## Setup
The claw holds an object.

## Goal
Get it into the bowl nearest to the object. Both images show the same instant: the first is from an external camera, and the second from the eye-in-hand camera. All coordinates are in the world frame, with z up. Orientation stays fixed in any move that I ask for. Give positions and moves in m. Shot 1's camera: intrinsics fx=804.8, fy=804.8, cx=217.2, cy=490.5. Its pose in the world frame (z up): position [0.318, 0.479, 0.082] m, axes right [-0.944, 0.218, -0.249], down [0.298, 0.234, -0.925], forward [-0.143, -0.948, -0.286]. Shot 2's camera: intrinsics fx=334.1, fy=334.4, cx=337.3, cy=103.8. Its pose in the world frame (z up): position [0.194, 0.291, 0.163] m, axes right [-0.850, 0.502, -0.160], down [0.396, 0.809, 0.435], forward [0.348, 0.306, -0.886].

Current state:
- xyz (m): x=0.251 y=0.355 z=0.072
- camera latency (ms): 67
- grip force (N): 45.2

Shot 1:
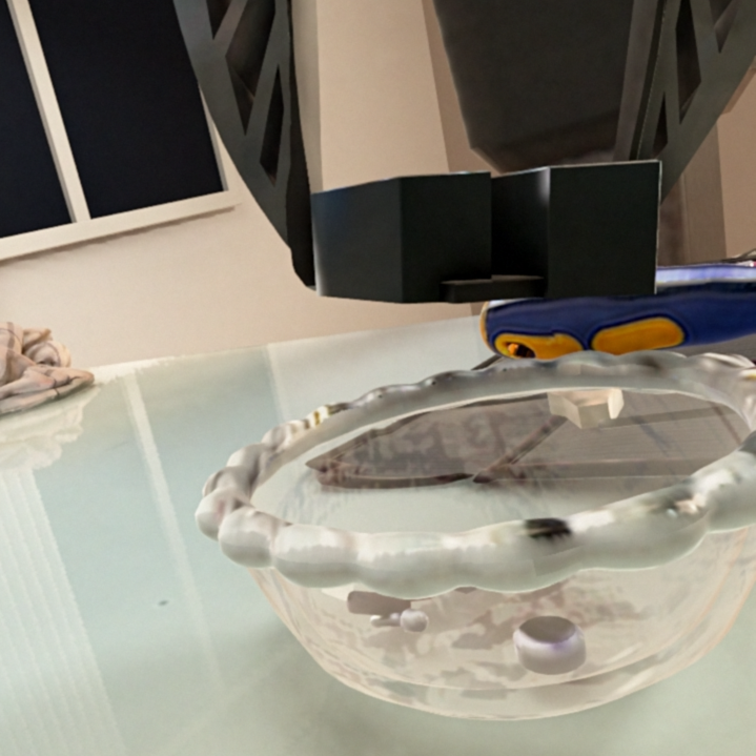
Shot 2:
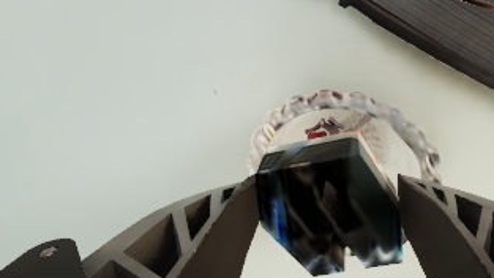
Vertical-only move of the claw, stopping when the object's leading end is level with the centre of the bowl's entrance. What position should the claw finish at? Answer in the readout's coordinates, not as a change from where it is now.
x=0.251 y=0.355 z=0.052
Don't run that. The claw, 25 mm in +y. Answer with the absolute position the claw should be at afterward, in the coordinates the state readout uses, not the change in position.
x=0.251 y=0.380 z=0.072
